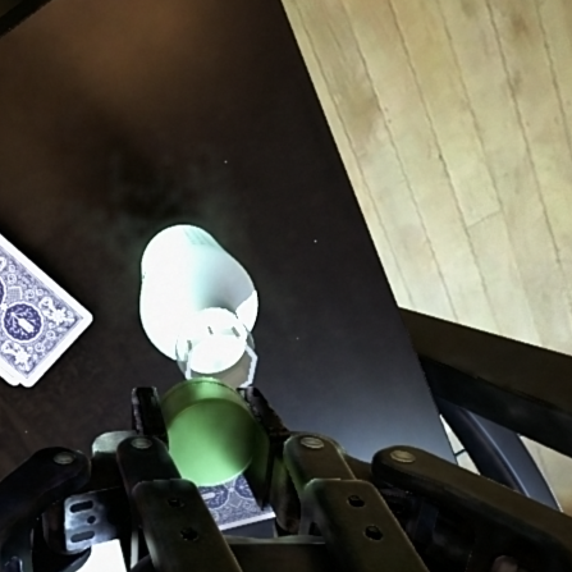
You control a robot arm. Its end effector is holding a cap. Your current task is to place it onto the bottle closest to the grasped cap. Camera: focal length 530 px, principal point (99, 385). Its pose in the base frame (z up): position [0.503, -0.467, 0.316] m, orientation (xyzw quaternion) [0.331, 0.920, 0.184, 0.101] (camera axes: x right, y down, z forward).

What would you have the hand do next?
Tilt the cap's tail end 4° left, pivoting on its leading end. Move the cap 10.7 mm right and 9.5 mm to the near side. Then slide it straight on.

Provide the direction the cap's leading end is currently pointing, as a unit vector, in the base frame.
[0.07, -0.01, -1.00]

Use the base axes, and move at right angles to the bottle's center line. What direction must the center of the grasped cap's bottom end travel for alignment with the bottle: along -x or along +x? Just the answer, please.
-x

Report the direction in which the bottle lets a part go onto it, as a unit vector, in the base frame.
[0.00, 0.00, -1.00]

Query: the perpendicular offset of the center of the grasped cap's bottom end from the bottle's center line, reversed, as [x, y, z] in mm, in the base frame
[-13.3, -5.1, 0.0]

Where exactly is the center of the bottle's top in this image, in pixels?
(220, 366)

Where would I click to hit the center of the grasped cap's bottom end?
(199, 419)

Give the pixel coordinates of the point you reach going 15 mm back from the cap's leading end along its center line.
(208, 443)

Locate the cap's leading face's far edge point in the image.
(211, 458)

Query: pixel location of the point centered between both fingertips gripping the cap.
(193, 415)

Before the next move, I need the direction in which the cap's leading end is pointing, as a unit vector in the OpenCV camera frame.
[0.00, -0.37, 0.93]

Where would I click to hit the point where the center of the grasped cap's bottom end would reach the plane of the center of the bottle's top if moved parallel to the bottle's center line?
(195, 402)

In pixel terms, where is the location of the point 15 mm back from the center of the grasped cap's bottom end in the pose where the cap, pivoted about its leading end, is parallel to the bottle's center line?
(205, 445)
